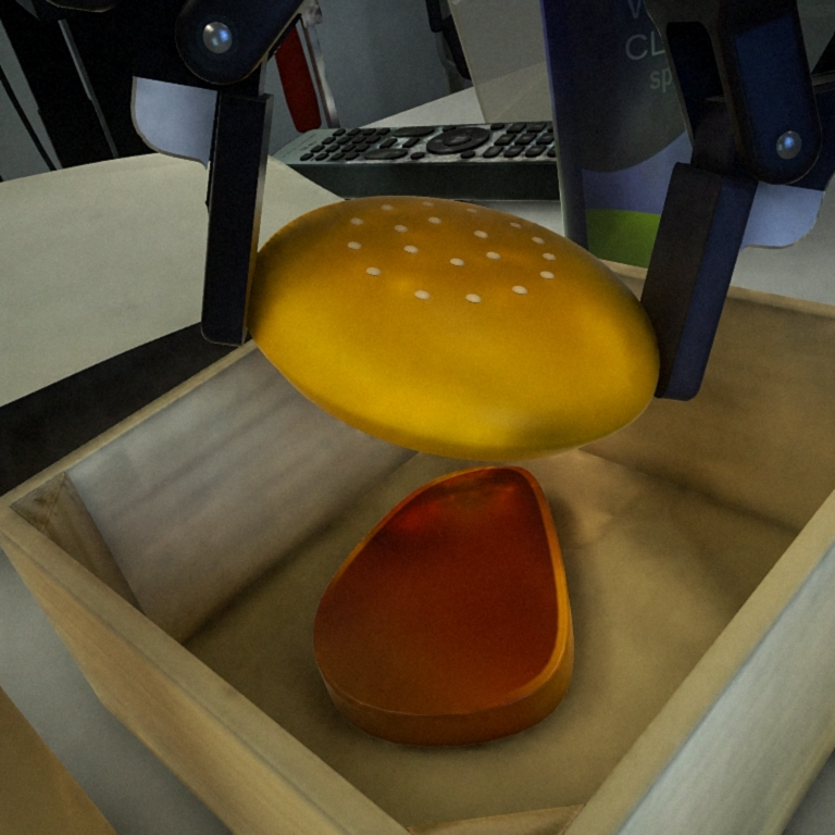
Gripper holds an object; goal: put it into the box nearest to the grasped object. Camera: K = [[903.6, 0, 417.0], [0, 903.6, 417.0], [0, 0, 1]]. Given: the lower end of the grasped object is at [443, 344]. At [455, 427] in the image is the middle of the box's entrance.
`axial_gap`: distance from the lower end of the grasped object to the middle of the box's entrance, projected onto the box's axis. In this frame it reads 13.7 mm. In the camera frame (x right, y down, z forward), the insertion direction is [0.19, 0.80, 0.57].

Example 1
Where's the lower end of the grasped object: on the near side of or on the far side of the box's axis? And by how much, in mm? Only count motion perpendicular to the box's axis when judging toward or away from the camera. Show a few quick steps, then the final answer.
Leading end at [443, 344], box at [455, 427]
Gap along the axis ≈ 13.7 mm
Pushed straight in, it lands at [456, 406]
Its miss has a component of 20.5 px to the far side
Scale that way ≈ 3.1 px/mm
Offset = 20.5 / 3.1 = 6.6 mm
=> Far side, 6.6 mm

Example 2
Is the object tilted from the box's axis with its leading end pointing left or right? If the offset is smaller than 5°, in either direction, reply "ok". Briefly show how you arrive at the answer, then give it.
Leading end at [443, 344]
20 mm back along its center line: [466, 243]
If it were straight, that would be at [422, 243]
The difference has a component of 43.3 px right
At about 5.98 px/mm, that's 43.3 / 5.98 = 7.2 mm
Its tail end leans asin(7.2 / 20) = 21° that way, so its leading end points left
=> Left
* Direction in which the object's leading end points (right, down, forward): [-0.17, 0.80, 0.57]
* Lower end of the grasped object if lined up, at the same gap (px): [441, 364]
